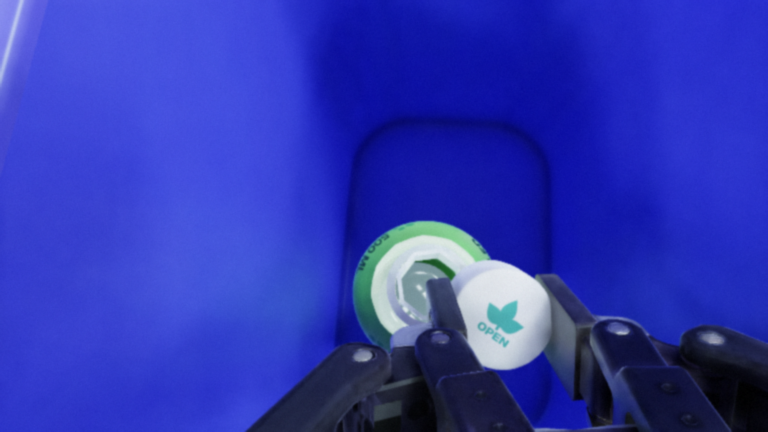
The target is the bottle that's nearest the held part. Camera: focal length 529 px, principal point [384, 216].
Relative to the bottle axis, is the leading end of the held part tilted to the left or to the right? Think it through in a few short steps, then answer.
Leading end at [489, 305]
20 mm back along its center line: [502, 318]
If it were straight, that would be at [500, 304]
The difference has a component of 2.1 px to the right
At about 3.5 px/mm, that's 2.1 / 3.5 = 0.6 mm
Its rear end leans asin(0.6 / 20) = 2° that way, so its leading end points to the left
So: Left
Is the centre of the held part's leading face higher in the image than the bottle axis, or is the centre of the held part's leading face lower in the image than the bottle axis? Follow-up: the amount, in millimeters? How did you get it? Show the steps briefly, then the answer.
Leading end at [489, 305], bottle at [431, 283]
Gap along the axis ≈ 5.3 mm
Pushed straight on, it lands at [486, 306]
Its miss has a component of 22.4 px toward the bottom of the picture
Scale that way ≈ 2.99 px/mm
Offset = 22.4 / 2.99 = 7.5 mm
So: 7.5 mm lower
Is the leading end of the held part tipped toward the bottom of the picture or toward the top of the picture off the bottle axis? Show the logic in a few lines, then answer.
Leading end at [489, 305]
20 mm back along its center line: [502, 318]
If it were straight, that would be at [500, 304]
The difference has a component of 14.7 px toward the bottom of the picture
At about 3.53 px/mm, that's 14.7 / 3.53 = 4.2 mm
Its rear end leans asin(4.2 / 20) = 12° that way, so its leading end points toward the top of the picture
So: Up
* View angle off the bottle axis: 5°
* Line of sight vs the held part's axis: 15°
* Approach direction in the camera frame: [0.04, 0.19, 0.98]
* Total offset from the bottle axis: 19.8 mm
